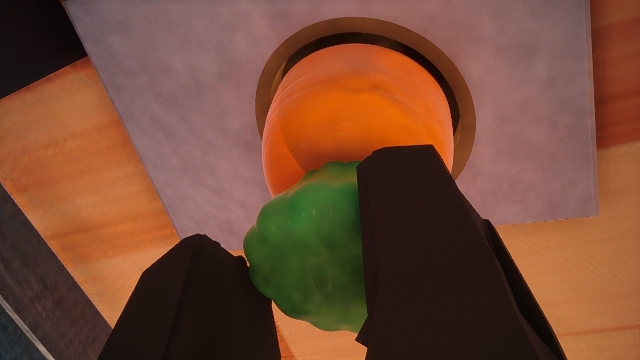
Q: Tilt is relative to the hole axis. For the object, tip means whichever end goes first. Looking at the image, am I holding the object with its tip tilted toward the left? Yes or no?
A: Yes

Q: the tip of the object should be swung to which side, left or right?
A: right

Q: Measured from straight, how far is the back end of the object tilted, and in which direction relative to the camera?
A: 4°, away from the camera

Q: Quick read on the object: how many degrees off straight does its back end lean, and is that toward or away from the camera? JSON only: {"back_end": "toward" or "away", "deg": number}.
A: {"back_end": "away", "deg": 4}

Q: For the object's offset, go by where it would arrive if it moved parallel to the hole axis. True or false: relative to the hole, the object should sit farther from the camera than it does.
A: True

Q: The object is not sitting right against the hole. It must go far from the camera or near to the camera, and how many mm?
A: Far from the camera, by 2.3 mm.

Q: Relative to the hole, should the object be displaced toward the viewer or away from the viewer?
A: Away from the viewer
